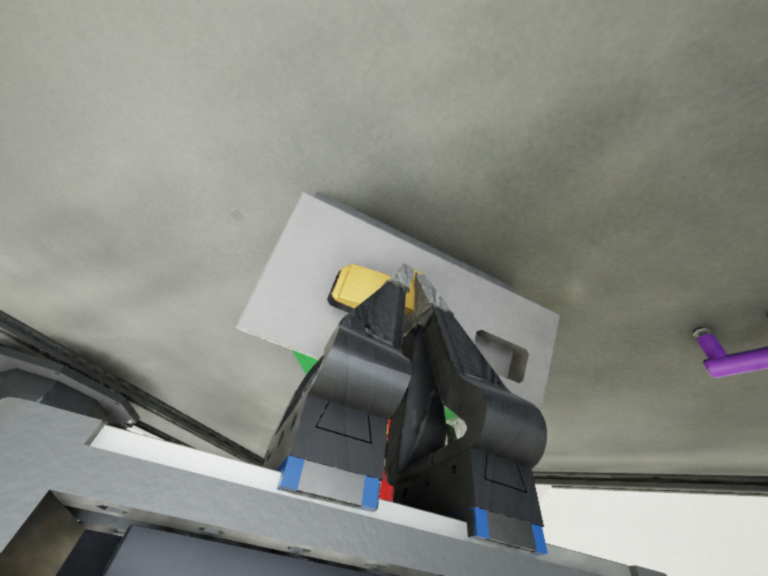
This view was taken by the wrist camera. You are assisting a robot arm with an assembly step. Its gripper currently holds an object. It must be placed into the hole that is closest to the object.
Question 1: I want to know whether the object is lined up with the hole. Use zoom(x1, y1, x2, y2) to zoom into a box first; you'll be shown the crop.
zoom(290, 240, 440, 390)
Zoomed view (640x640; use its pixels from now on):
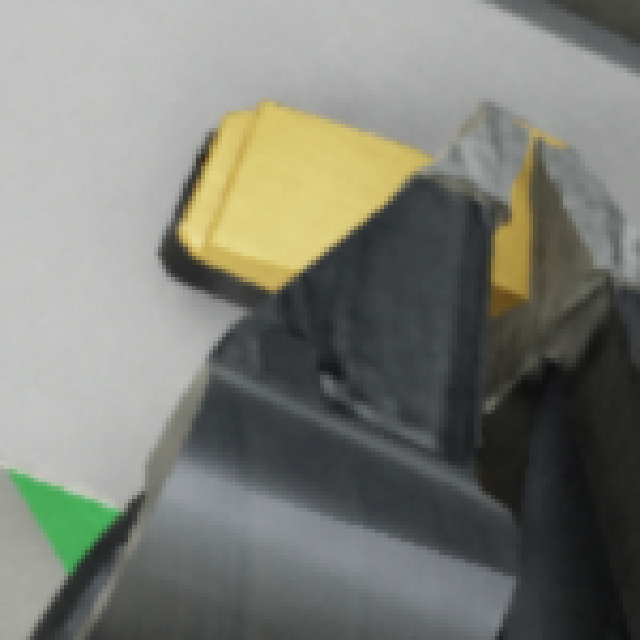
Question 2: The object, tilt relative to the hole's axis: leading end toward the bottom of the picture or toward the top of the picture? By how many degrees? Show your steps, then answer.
Leading end at (340, 238)
20 mm back along its center line: (415, 168)
If it were straight, that would be at (393, 204)
The difference has a component of 38.3 px toward the top of the picture
At about 10.55 px/mm, that's 38.3 / 10.55 = 3.6 mm
Its back end leans asin(3.6 / 20) = 10° that way, so its leading end points toward the bottom of the picture
=> Down, 10 degrees
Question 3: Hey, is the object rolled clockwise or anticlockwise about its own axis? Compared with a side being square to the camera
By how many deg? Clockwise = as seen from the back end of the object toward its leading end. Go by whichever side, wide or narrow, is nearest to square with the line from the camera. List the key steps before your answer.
Across its leading end, its midline runs from (199, 175) to (474, 298)
Square to the camera, that would run from (234, 126) to (445, 350)
So it's rolled about 25° anticlockwise
=> Anticlockwise, 25 degrees
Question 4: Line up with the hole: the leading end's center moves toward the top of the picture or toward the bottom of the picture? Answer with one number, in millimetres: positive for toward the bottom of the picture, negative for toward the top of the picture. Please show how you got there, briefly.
Leading end at (340, 238), hole at (322, 251)
Gap along the axis ≈ 8.1 mm
Pushed straight in, it lands at (322, 250)
Its miss has a component of 1.4 px toward the top of the picture
Scale that way ≈ 8.88 px/mm
Offset = 1.4 / 8.88 = 0.2 mm
=> 0.2
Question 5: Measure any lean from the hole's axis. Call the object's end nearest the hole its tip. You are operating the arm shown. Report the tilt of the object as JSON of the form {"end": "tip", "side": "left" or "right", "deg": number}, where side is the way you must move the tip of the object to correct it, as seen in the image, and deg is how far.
{"end": "tip", "side": "right", "deg": 6}
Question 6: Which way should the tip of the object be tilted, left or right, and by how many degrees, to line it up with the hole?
Right, 6 degrees
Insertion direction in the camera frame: [-0.29, 0.18, 0.94]
